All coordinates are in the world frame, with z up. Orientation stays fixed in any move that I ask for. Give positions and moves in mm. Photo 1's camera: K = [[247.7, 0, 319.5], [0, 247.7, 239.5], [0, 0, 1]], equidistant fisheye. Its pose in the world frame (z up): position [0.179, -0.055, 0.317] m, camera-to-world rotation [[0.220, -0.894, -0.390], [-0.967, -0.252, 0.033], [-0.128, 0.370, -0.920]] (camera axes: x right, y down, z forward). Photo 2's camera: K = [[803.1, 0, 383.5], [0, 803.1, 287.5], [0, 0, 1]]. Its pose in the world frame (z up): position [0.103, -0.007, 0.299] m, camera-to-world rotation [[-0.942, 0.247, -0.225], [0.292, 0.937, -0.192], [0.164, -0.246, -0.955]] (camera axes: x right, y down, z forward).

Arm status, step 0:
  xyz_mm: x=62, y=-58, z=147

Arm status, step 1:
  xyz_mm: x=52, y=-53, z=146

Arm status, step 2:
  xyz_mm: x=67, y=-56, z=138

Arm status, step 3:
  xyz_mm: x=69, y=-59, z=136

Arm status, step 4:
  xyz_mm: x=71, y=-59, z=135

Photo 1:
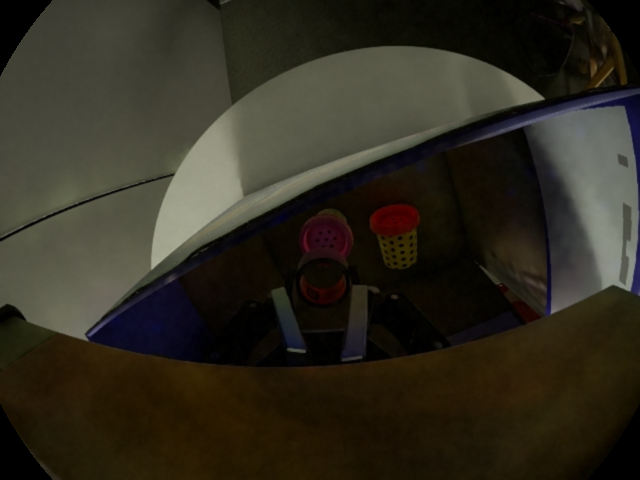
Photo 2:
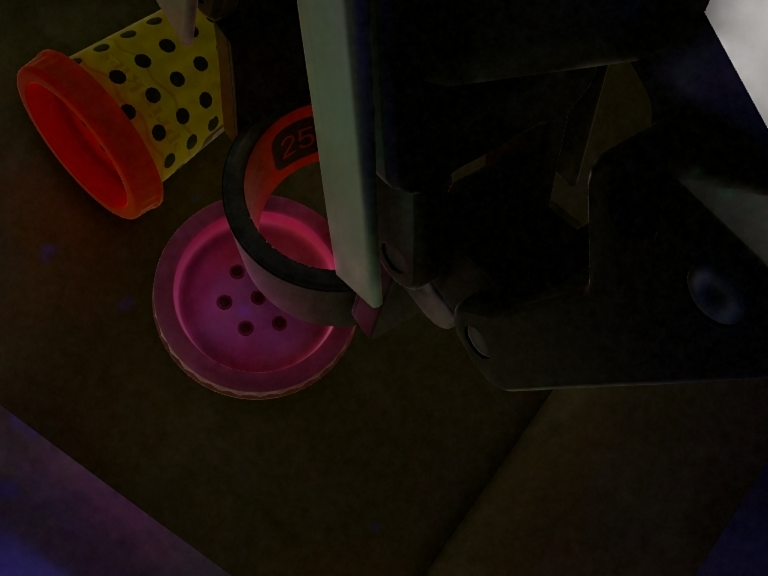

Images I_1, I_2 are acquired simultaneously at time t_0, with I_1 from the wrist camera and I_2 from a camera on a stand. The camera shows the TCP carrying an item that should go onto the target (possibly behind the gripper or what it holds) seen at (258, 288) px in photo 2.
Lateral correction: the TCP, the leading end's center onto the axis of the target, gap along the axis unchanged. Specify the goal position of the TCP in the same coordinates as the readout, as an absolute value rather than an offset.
x=91, y=-54, z=135
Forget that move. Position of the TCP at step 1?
x=52, y=-53, z=146
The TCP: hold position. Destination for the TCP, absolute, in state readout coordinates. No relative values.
x=71, y=-59, z=135
